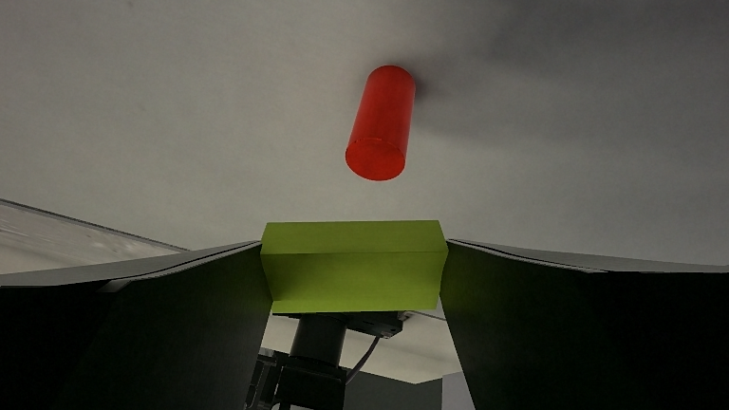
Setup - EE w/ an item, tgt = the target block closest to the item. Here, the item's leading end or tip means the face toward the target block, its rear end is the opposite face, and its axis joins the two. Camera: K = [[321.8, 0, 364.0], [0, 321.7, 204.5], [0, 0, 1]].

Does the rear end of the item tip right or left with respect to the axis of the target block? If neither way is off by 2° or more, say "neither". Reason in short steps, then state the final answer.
Leading end at (353, 251)
10 mm back along its center line: (354, 276)
If it were straight, that would be at (347, 281)
The difference has a component of 5.2 px right
At about 3.4 px/mm, that's 5.2 / 3.4 = 1.5 mm
Its rear end leans asin(1.5 / 10) = 9° that way, so its leading end points left
=> right
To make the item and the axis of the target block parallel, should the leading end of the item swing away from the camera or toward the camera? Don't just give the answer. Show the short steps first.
If it were straight, the item would be seen about 63° from end-on
It's seen about 45° from end-on
Its rear end leans 63 - 45 = 18° toward the camera, so its leading end points away from the camera
=> toward
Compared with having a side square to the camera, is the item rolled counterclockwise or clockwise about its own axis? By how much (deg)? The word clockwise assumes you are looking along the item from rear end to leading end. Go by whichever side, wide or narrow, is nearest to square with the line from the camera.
1° counterclockwise
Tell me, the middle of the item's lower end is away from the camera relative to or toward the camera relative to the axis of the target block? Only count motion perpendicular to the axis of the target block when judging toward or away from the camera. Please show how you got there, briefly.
Leading end at (353, 251), target block at (374, 161)
Gap along the axis ≈ 43.3 mm
Pushed straight on, it lands at (375, 154)
Its miss has a component of 6.7 px toward the camera
Scale that way ≈ 1.76 px/mm
Offset = 6.7 / 1.76 = 3.8 mm
=> toward
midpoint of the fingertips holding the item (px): (353, 238)
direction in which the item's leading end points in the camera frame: [-0.03, -0.60, 0.80]
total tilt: 21°
